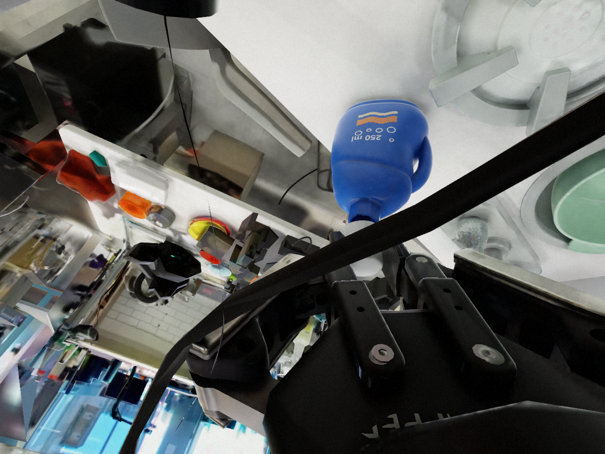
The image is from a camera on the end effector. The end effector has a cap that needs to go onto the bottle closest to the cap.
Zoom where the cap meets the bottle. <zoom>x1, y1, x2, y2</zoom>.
<zoom>310, 180, 410, 280</zoom>
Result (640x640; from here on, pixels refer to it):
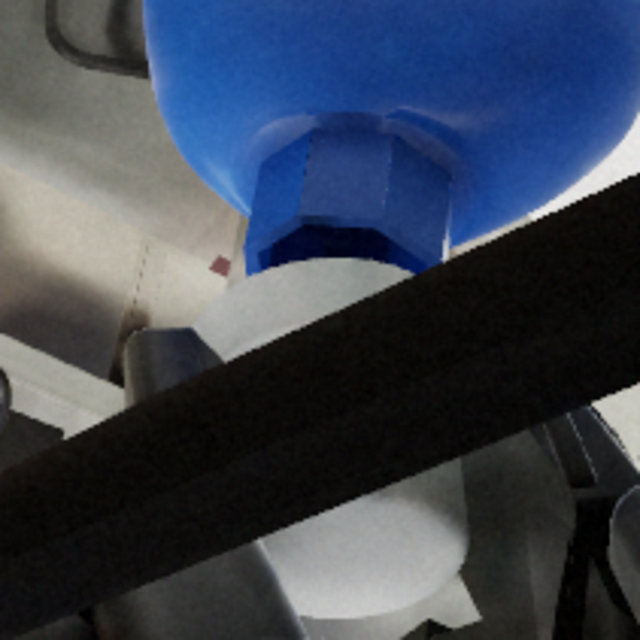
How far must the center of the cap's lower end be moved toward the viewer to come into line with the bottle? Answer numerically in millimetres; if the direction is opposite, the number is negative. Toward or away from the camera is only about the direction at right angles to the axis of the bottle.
-4.0
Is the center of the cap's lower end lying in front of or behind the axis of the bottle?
in front
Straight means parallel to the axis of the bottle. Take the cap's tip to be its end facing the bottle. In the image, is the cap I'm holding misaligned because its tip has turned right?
No
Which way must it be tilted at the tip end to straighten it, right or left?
right
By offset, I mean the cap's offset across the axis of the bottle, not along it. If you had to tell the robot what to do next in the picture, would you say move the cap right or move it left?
I'd say move it right.
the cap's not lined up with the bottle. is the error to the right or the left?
to the left
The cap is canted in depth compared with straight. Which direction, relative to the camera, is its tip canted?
Away from the camera
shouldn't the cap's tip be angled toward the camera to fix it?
yes
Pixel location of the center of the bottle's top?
[342, 280]
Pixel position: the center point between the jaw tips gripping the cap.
[318, 410]
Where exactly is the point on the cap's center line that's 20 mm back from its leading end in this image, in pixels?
[351, 528]
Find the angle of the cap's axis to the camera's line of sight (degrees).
51.4°
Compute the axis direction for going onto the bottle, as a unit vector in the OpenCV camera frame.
[0.24, -0.78, 0.58]
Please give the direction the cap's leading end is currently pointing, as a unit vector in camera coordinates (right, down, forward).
[0.00, -0.76, 0.65]
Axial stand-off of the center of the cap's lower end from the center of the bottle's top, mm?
11.2 mm
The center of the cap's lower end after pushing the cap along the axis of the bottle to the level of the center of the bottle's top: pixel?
[336, 252]
